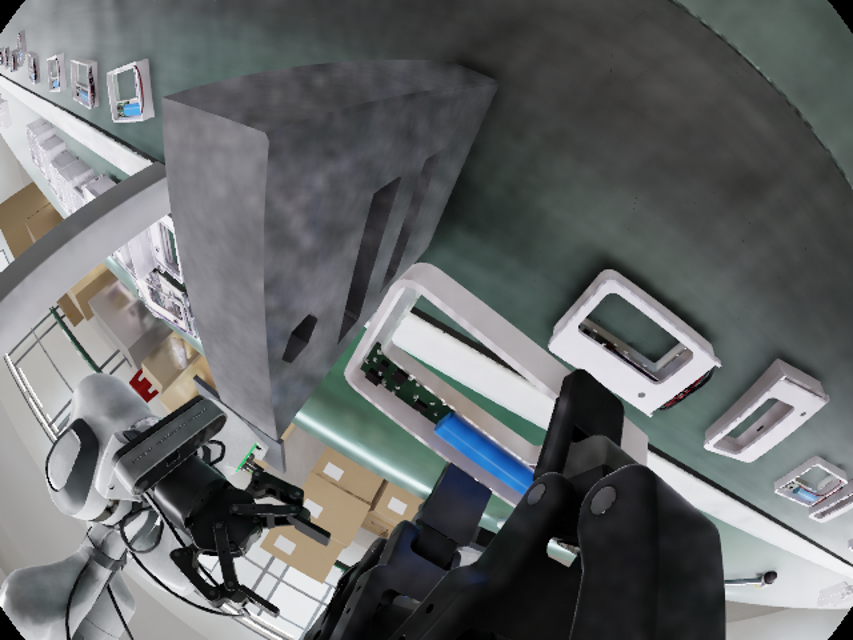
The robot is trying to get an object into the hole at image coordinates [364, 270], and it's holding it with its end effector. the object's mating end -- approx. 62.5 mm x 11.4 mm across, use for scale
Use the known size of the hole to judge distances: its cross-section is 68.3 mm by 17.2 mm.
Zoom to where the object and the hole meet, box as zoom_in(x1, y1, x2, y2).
zoom_in(250, 90, 700, 540)
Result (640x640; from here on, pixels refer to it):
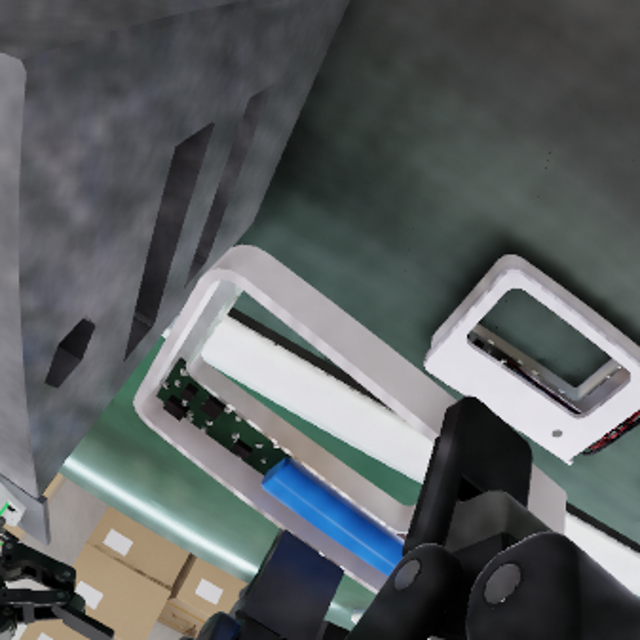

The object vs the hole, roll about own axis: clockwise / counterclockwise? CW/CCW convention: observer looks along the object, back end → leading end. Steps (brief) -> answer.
Across its leading end, its midline runs from [161, 347] to [185, 320]
Matched to the hole, that would run from [161, 348] to [186, 320]
So it's rolled about 2° clockwise
Answer: clockwise

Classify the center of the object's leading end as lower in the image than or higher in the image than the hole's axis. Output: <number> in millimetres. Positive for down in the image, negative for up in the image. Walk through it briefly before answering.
Leading end at [173, 333], hole at [161, 256]
Gap along the axis ≈ 11.9 mm
Pushed straight in, it lands at [131, 309]
Its miss has a component of 61.1 px down in the image
Scale that way ≈ 4.24 px/mm
Offset = 61.1 / 4.24 = 14.4 mm
Answer: 14.4

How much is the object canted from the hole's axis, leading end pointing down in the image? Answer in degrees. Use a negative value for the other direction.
-8

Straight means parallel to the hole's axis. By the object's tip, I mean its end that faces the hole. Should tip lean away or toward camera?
away
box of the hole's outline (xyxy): [123, 119, 216, 362]
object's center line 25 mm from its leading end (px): [259, 398]
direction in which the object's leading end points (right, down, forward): [-0.80, -0.60, 0.00]
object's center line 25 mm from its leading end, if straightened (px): [268, 387]
